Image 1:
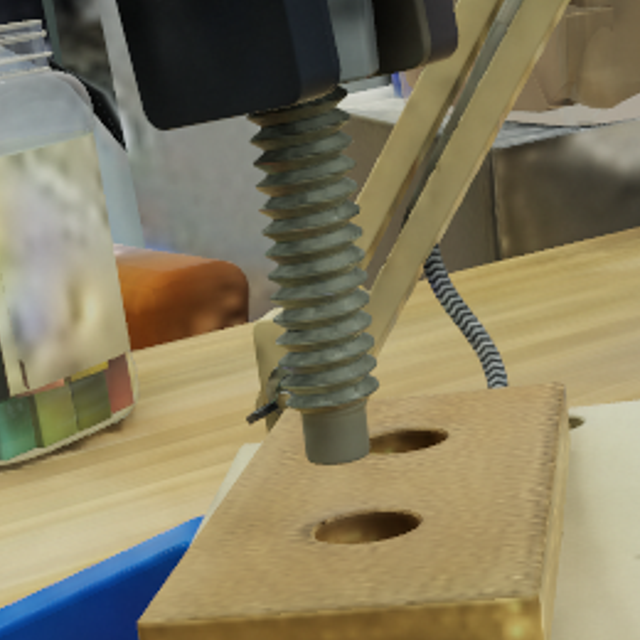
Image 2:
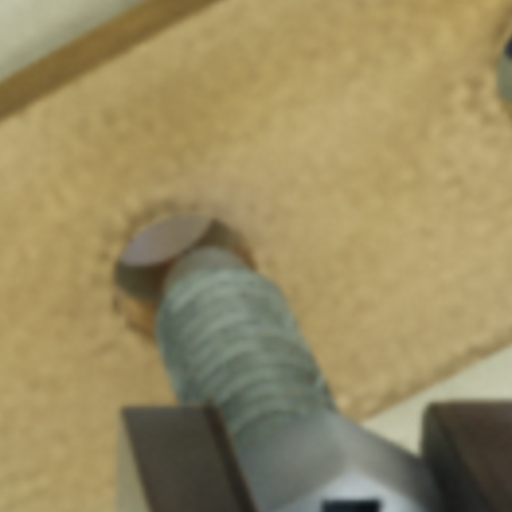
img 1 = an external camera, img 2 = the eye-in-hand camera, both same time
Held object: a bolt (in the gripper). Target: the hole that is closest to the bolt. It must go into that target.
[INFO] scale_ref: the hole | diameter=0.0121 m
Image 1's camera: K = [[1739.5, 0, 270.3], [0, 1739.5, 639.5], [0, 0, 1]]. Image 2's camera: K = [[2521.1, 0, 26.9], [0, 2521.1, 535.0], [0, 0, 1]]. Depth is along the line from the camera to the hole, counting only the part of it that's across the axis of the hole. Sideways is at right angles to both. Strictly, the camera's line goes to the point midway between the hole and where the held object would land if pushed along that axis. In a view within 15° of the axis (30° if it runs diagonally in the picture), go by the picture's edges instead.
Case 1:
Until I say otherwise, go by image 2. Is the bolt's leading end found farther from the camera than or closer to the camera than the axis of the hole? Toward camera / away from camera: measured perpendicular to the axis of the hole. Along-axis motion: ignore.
closer
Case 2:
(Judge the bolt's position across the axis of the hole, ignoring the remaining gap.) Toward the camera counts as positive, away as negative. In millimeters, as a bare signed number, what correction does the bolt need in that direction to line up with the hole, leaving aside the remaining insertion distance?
-2.7
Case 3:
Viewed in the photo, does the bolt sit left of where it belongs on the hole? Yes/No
No
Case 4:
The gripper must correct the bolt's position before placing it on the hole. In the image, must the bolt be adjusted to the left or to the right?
To the left
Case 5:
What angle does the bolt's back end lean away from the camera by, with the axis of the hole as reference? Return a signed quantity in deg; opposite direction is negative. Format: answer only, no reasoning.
1
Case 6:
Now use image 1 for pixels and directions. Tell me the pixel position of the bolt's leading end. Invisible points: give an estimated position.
x=338, y=457
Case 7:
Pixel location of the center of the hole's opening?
x=366, y=525
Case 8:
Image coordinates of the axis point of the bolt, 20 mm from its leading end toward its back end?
x=318, y=282
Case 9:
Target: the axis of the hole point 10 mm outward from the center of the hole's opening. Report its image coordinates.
x=355, y=441
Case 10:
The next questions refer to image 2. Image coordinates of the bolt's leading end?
x=205, y=285
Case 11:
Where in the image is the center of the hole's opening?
x=184, y=281
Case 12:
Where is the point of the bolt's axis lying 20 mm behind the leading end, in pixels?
x=251, y=394
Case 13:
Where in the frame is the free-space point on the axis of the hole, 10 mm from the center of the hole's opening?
x=204, y=330
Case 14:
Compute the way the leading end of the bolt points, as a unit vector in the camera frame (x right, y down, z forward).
[-0.11, -0.50, 0.86]
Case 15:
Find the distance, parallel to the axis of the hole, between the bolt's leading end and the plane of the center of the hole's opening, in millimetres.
7.8 mm
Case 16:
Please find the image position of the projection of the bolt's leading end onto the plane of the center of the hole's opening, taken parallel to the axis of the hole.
x=190, y=248
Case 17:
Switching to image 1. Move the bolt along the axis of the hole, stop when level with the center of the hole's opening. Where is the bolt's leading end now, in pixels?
x=347, y=522
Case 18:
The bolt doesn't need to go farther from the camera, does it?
No, it doesn't.
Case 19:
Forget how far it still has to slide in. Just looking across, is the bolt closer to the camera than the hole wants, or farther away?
farther away
